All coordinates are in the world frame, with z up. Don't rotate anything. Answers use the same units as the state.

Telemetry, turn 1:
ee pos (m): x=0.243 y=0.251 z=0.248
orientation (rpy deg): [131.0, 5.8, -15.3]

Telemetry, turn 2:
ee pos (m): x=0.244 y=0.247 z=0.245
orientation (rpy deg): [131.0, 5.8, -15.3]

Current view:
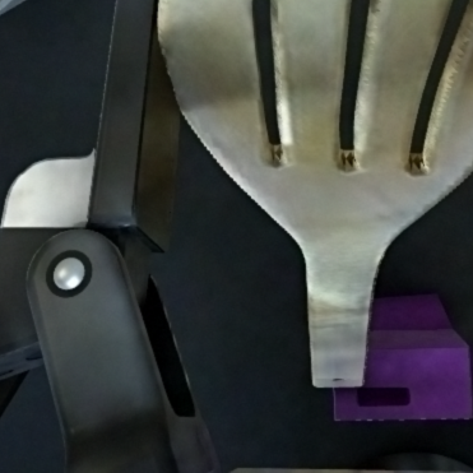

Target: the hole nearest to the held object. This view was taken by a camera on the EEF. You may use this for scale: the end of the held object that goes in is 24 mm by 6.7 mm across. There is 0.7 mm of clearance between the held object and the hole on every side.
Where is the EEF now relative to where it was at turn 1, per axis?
x=0.001 y=-0.004 z=-0.003
